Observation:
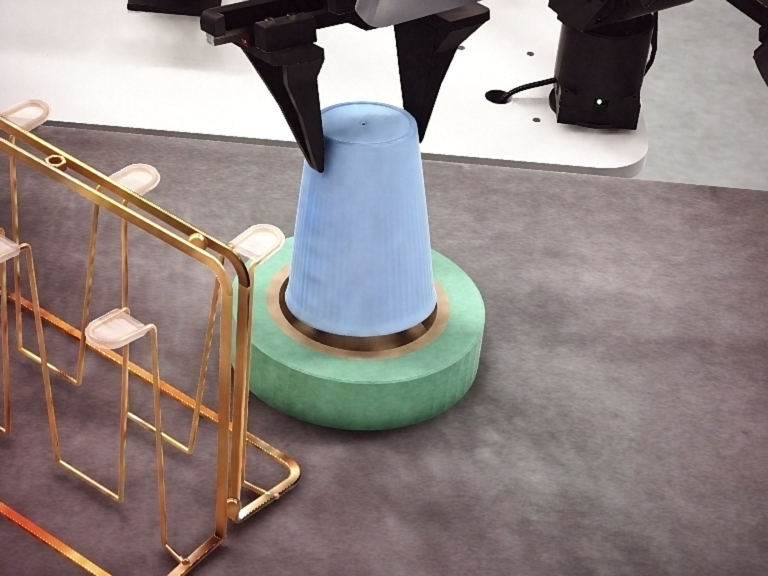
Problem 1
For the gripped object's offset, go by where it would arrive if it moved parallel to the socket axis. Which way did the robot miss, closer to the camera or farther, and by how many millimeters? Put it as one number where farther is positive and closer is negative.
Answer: -3.9 mm
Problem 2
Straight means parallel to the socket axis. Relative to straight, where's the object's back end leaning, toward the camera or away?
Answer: It's leaning away from the camera.
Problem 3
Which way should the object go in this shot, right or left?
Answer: It should go left.
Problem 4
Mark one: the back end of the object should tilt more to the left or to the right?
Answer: right
